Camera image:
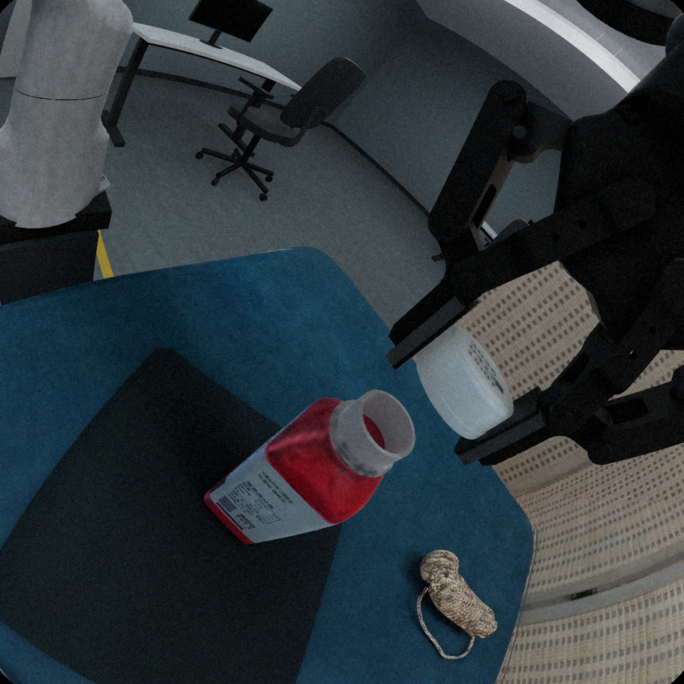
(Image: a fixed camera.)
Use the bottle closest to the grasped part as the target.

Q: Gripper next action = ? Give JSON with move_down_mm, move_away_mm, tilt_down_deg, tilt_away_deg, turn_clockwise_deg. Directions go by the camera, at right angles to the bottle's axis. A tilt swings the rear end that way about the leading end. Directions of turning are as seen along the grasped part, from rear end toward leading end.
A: {"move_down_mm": -3.0, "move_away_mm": 2.4, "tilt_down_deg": 1, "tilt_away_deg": -6, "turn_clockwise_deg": 0}
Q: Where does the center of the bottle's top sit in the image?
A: (389, 422)
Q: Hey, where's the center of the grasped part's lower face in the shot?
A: (450, 392)
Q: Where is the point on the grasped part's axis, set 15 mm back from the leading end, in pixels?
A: (481, 371)
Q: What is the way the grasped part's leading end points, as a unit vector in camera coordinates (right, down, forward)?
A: [-0.64, 0.58, 0.50]
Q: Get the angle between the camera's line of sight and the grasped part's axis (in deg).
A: 69.5°
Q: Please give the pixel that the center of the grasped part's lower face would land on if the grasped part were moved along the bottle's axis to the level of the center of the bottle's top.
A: (389, 429)
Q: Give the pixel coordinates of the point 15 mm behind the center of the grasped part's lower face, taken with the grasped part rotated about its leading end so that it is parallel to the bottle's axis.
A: (481, 372)
